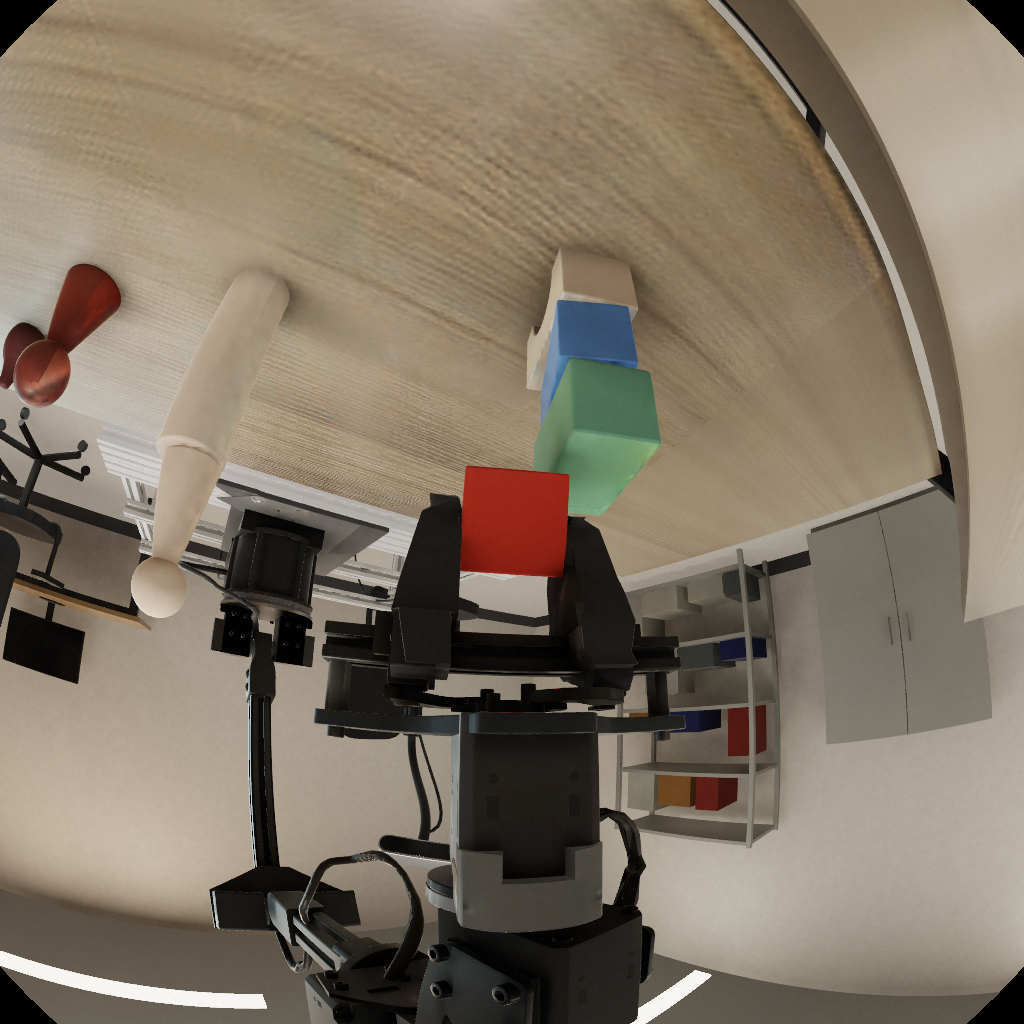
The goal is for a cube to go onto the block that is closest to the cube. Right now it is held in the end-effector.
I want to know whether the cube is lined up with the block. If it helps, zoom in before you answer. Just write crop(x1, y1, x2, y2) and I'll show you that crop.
crop(350, 290, 850, 790)
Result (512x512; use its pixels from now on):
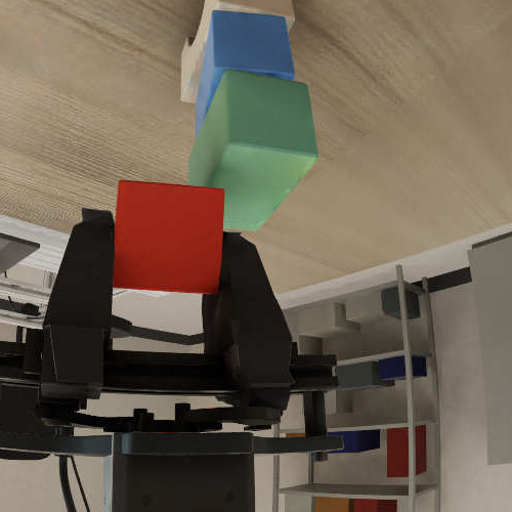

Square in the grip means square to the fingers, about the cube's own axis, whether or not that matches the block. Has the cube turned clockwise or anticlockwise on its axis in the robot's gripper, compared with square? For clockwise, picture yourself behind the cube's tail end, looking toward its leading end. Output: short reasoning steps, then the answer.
Across its leading end, its midline runs from (117, 189) to (214, 197)
Square in the fingers, that would run from (117, 188) to (213, 197)
So it's rolled about 2° anticlockwise
Answer: anticlockwise

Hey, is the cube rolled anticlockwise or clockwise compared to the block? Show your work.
Across its leading end, its midline runs from (117, 189) to (214, 197)
Matched to the block, that would run from (117, 188) to (213, 197)
So it's rolled about 2° anticlockwise
Answer: anticlockwise

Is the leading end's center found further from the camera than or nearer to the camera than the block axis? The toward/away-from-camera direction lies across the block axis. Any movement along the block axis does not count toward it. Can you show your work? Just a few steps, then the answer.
Leading end at (166, 193), block at (245, 196)
Gap along the axis ≈ 6.2 mm
Pushed straight on, it lands at (167, 175)
Its miss has a component of 21.1 px nearer to the camera
Scale that way ≈ 1.46 px/mm
Offset = 21.1 / 1.46 = 14.5 mm
Answer: nearer

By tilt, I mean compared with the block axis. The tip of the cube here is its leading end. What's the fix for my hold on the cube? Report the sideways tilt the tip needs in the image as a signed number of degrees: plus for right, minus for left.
-3°

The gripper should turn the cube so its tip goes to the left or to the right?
So the tip goes to the left.

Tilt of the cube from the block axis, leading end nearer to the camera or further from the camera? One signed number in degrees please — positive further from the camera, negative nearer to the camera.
-16

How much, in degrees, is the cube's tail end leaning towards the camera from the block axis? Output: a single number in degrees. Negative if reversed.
-16

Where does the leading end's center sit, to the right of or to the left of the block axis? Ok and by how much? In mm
left, 25.5 mm

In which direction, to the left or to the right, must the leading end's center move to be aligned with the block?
right

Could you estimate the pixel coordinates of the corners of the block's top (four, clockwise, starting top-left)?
(228, 145), (322, 159), (257, 232), (185, 225)

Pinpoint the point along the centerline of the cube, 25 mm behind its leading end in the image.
(161, 275)

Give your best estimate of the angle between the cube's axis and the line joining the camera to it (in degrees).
79°

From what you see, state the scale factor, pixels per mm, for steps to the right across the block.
3.0

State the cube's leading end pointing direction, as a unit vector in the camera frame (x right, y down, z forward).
[0.06, -0.99, 0.13]
